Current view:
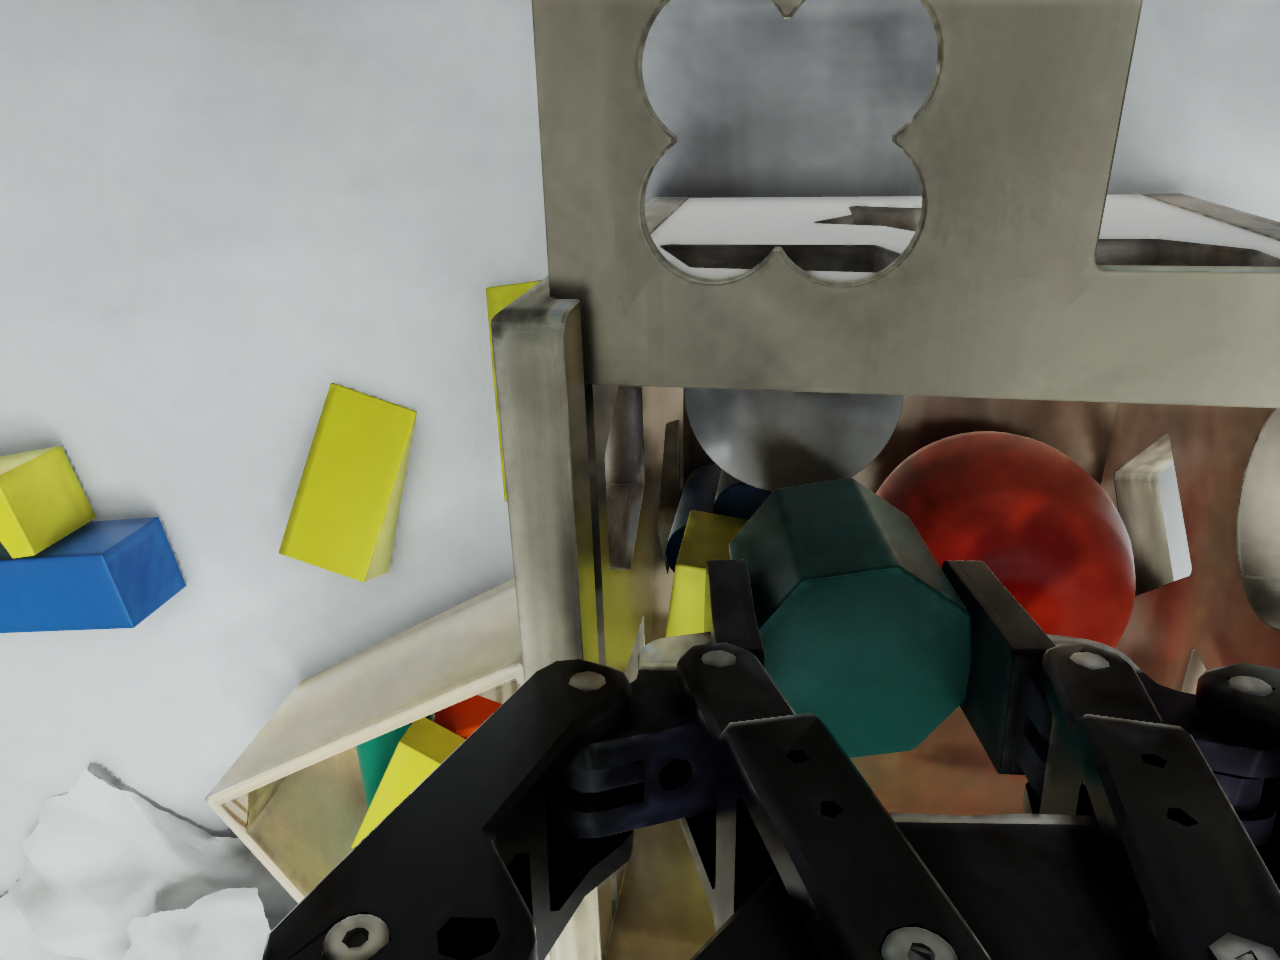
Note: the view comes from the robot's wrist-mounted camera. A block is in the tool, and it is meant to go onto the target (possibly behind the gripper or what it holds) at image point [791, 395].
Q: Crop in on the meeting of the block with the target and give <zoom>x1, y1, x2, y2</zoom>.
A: <zoom>400, 70, 1150, 820</zoom>
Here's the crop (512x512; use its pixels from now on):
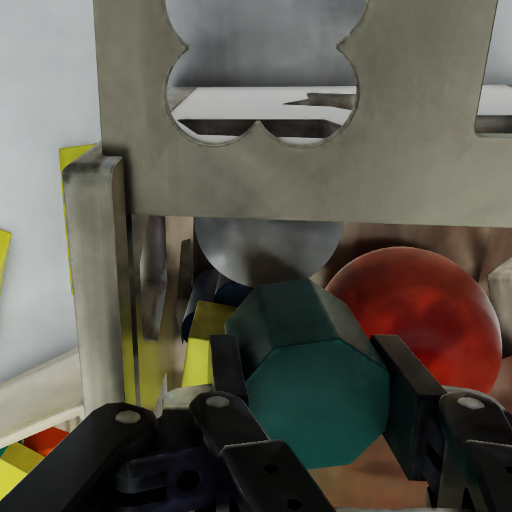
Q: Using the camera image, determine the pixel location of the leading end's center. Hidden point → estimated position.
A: [288, 336]
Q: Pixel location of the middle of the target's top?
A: [267, 222]
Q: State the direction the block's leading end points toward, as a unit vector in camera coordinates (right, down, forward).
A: [0.03, -0.36, 0.93]
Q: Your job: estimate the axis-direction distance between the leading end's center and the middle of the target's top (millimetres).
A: 31.5 mm
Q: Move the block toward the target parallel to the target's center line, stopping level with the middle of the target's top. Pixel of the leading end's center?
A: [286, 293]
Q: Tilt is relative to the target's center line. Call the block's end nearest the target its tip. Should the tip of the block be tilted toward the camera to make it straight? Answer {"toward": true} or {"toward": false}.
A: {"toward": true}
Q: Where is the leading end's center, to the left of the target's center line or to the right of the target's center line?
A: right
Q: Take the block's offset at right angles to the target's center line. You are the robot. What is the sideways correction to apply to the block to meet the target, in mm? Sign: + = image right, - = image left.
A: -6.9 mm
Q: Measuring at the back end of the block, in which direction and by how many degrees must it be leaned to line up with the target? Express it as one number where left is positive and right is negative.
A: +8°
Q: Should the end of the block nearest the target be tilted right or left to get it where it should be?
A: right
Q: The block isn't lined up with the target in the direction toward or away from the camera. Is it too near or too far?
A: Too far
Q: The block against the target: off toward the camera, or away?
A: away
